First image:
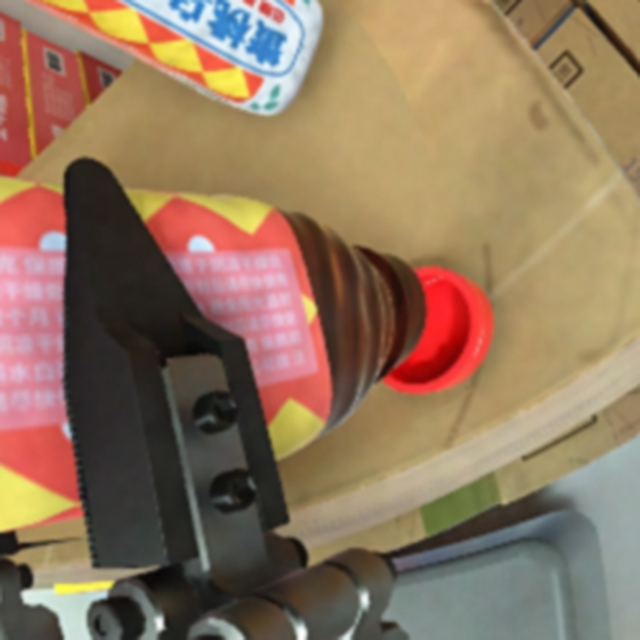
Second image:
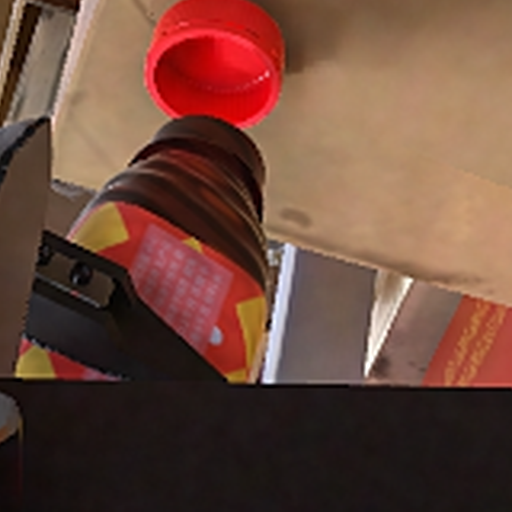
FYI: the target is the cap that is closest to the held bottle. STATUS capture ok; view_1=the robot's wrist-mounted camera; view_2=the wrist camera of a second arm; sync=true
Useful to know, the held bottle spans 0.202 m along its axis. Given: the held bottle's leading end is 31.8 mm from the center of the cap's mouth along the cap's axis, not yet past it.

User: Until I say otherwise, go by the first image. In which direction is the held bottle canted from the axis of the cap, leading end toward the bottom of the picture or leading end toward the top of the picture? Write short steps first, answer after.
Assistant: Leading end at (373, 312)
50 mm back along its center line: (255, 337)
If it were straight, that would be at (266, 291)
The difference has a component of 46.8 px toward the bottom of the picture
At about 4.48 px/mm, that's 46.8 / 4.48 = 10.4 mm
Its back end leans asin(10.4 / 50) = 12° that way, so its leading end points toward the top of the picture
=> Up
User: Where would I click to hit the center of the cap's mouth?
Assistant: (420, 329)
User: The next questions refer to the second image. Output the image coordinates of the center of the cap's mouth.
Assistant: (212, 81)
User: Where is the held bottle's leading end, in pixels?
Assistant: (206, 166)
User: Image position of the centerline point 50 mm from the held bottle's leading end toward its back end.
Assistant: (159, 279)
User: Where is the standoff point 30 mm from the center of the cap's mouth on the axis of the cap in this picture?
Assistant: (199, 156)
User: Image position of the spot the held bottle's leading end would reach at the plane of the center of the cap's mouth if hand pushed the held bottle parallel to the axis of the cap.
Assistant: (220, 86)
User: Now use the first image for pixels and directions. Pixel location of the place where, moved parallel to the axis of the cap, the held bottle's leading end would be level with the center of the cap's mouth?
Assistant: (420, 320)
